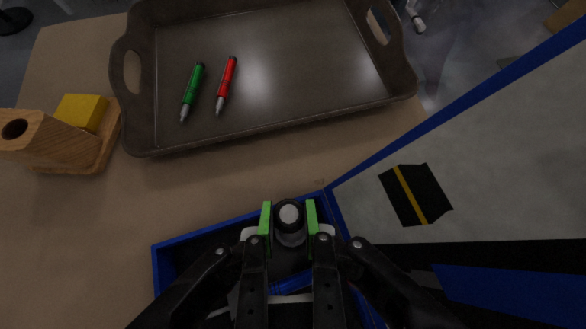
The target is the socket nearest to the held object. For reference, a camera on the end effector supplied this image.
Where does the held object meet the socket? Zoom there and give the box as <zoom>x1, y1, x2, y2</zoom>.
<zoom>230, 180, 330, 280</zoom>
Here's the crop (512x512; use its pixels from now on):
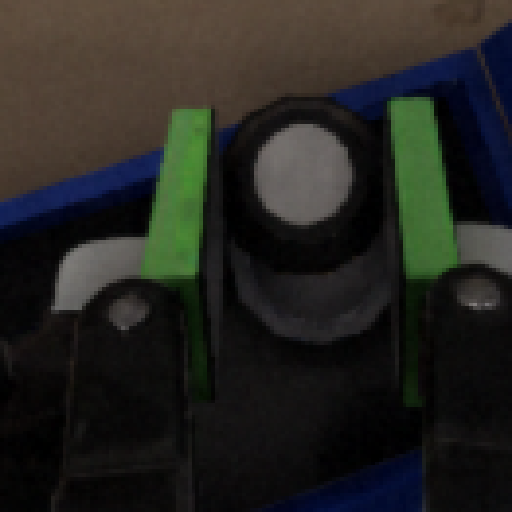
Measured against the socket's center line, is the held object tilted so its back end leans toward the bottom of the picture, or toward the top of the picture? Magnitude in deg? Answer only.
Up, 3°
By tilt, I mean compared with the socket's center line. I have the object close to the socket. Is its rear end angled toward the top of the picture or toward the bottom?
Top
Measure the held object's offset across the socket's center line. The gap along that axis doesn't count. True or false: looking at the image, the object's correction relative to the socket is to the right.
True
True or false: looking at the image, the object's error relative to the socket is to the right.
False
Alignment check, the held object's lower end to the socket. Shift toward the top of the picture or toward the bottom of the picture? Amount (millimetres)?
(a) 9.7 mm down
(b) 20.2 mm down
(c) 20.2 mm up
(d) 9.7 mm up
a
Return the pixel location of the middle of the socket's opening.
[317, 248]
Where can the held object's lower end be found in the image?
[306, 192]
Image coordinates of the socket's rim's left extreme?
[244, 248]
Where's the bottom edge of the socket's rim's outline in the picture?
[317, 326]
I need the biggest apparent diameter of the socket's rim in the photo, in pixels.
152 px
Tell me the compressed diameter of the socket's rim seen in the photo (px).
144 px
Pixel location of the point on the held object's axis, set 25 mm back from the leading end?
[303, 174]
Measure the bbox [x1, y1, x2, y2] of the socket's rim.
[245, 174, 388, 325]
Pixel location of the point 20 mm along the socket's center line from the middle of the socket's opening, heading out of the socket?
[316, 248]
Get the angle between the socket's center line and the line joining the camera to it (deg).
1°
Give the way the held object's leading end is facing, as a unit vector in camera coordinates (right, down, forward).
[0.00, 0.38, 0.93]
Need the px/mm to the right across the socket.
4.6
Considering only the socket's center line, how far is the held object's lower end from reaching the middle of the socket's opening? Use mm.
Unclear from nearly end-on: roughly 39 to 62 mm. A side view would help.
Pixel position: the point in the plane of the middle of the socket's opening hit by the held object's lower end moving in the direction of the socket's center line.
[311, 202]
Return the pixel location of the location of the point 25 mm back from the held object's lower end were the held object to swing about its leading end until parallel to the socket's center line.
[302, 184]
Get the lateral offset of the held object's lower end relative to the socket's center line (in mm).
9.8 mm
